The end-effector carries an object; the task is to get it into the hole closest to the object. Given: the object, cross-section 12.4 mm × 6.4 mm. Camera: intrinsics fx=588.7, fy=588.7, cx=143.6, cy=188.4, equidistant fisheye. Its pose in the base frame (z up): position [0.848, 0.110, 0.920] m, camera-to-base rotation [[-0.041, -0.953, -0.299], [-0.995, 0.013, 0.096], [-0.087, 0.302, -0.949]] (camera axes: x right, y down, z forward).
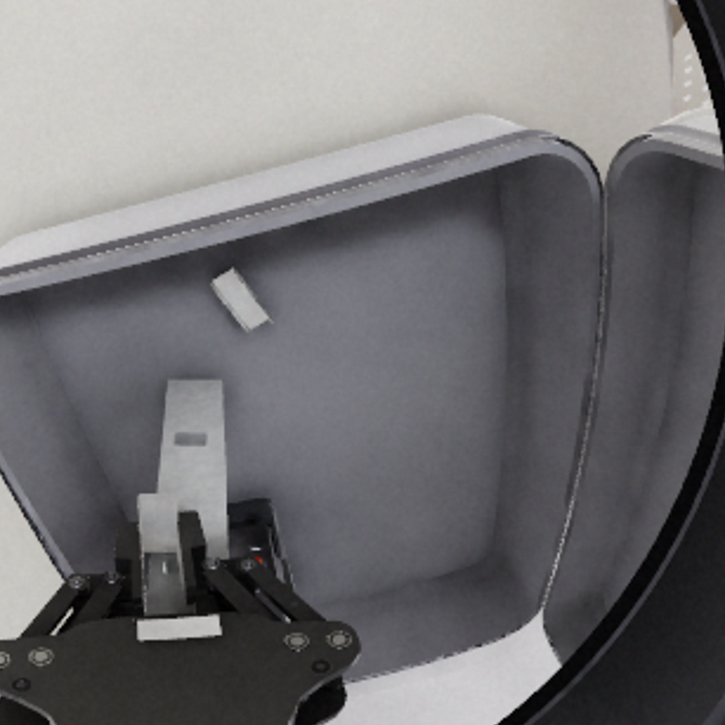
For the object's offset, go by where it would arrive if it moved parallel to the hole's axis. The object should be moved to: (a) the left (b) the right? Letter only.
b
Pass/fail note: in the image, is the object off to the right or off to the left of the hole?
Off to the left
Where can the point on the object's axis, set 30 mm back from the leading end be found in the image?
(157, 504)
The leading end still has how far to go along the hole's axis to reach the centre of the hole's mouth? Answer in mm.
1.8 mm
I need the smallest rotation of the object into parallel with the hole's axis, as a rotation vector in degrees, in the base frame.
[0, 0, 0]
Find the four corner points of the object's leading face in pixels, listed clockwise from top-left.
(142, 551), (178, 551), (177, 565), (141, 565)
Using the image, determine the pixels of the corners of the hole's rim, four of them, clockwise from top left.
(165, 554), (205, 555), (205, 573), (163, 572)
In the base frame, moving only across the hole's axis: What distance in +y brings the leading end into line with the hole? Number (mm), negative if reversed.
-8.6
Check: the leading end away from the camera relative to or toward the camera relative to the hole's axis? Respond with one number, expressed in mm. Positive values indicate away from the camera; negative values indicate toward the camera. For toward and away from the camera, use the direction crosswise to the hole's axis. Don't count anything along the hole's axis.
1.6
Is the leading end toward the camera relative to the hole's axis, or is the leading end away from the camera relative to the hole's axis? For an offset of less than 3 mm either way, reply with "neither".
neither
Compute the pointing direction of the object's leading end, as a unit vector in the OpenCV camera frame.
[0.04, 0.95, 0.30]
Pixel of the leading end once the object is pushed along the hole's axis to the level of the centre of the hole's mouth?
(160, 561)
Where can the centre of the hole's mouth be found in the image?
(185, 563)
